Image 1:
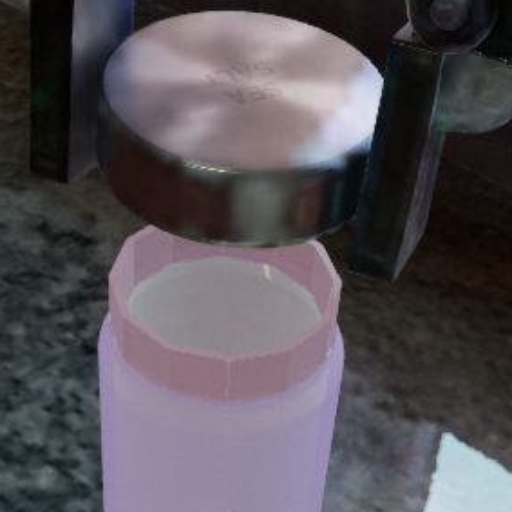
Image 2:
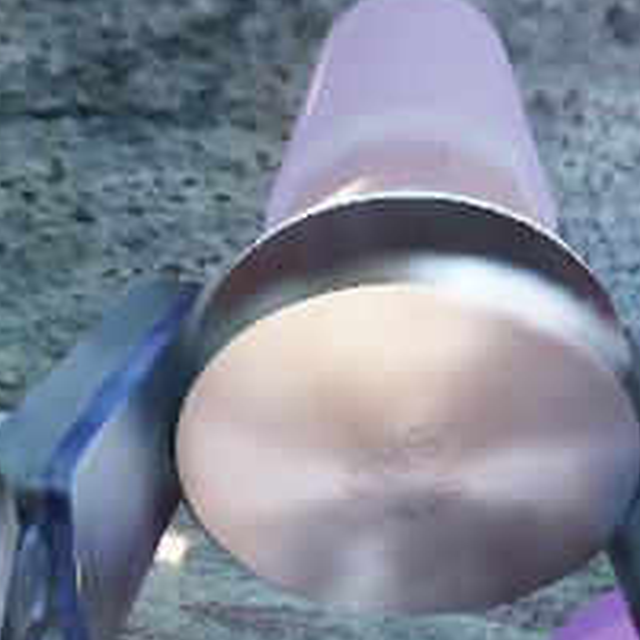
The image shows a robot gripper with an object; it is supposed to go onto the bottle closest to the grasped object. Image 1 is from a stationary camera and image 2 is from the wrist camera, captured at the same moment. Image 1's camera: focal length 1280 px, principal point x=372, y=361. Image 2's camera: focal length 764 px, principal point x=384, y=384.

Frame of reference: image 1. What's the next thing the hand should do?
Move the object 1.1 mm left and 4.5 mm toward the camera. Then slide it straight on.
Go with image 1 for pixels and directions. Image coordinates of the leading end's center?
x=241, y=159
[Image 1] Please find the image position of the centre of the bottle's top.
x=227, y=278
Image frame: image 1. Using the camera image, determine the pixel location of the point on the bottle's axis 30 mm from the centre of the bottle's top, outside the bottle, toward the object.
x=235, y=130
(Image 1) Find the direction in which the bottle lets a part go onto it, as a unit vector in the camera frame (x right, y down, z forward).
[-0.12, 0.70, 0.70]
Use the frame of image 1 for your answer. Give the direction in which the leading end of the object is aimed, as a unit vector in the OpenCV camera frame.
[-0.13, 0.70, 0.70]
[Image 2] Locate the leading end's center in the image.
x=407, y=386
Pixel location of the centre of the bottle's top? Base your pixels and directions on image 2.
x=408, y=310
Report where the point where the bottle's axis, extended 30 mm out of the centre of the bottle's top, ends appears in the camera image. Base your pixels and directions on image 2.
x=406, y=475
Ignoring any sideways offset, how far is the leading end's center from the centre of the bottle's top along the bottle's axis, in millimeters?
21.4 mm
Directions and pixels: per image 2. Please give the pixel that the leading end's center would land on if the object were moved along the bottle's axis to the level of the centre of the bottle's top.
x=409, y=280
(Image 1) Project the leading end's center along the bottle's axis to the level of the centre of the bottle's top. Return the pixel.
x=234, y=261
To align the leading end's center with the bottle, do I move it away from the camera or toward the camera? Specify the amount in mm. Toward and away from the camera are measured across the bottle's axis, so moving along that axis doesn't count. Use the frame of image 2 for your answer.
away, 4.6 mm
